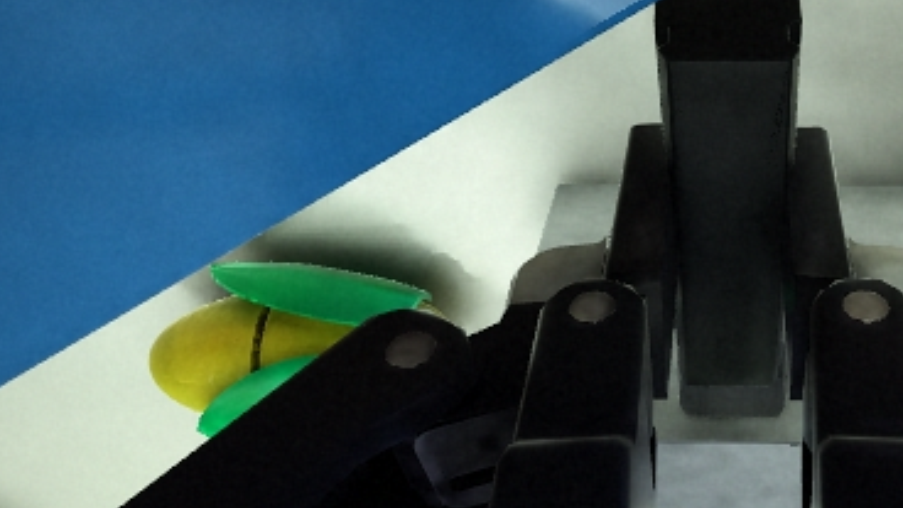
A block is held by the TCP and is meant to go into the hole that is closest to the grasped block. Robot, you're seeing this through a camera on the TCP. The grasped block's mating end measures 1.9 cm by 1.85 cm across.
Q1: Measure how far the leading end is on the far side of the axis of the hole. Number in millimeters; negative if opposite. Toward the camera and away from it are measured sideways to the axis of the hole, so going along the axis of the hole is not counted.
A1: -6.0
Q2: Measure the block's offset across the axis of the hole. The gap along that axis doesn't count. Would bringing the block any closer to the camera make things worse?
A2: Yes
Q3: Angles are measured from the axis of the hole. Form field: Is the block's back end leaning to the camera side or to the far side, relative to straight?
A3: The back end leans 11° to the camera side.
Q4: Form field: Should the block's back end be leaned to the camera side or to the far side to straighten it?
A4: The back end should be leaned 11° to the far side.
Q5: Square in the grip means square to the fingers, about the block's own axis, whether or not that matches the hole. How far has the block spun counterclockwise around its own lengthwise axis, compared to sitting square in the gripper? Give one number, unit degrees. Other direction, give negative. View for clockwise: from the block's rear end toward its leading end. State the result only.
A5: 0
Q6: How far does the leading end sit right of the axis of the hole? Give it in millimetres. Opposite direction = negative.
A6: -0.5
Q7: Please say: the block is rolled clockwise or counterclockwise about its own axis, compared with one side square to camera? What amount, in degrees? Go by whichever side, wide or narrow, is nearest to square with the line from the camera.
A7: 0°
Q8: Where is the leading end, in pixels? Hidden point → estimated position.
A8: [727, 347]
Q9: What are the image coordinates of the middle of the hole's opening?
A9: [731, 376]
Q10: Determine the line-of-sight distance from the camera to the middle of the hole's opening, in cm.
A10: 17.7 cm
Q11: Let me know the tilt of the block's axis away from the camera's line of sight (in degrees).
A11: 36°
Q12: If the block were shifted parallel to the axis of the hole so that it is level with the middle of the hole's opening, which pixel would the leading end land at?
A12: [728, 399]
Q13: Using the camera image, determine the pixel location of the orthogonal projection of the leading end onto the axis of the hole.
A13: [730, 325]
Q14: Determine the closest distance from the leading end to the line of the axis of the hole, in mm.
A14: 6.0 mm
